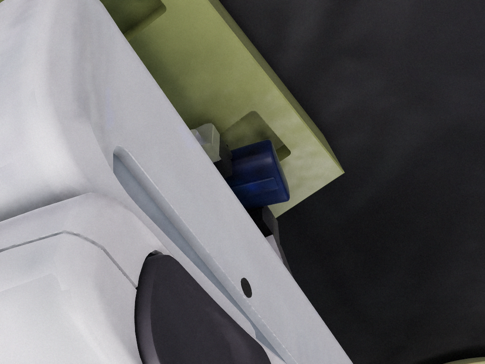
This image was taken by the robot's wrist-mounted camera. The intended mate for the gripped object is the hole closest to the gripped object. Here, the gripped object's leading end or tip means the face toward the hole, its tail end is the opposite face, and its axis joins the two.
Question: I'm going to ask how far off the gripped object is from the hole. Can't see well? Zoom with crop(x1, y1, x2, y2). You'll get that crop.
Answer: crop(120, 70, 340, 290)
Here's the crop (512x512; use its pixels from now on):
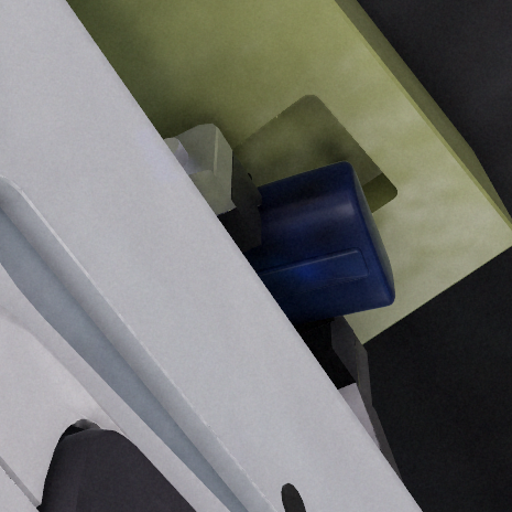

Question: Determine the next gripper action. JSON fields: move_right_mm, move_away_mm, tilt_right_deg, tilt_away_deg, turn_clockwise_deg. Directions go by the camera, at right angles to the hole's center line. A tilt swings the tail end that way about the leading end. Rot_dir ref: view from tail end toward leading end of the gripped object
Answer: {"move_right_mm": 0.3, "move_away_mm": -0.1, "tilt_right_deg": 13, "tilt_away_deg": 5, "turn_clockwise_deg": -16}

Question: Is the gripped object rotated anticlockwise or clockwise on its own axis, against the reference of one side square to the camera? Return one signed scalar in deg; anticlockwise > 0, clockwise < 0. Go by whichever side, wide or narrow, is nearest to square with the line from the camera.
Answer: 24

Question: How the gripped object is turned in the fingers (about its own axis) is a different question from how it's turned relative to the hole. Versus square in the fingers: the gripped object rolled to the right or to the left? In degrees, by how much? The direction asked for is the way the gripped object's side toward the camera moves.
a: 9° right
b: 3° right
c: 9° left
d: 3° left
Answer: a

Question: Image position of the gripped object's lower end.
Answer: (267, 236)

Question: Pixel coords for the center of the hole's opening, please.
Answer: (261, 212)

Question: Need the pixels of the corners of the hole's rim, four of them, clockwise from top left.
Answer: (117, 231), (312, 89), (401, 193), (216, 320)

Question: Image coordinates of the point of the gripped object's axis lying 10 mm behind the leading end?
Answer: (265, 272)

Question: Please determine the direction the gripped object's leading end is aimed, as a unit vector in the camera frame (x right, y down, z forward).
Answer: [0.03, -0.60, 0.80]

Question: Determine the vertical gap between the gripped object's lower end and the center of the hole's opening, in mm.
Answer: 7 mm

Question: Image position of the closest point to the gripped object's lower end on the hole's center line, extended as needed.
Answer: (268, 235)

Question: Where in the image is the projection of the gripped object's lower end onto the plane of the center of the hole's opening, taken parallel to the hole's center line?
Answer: (260, 213)
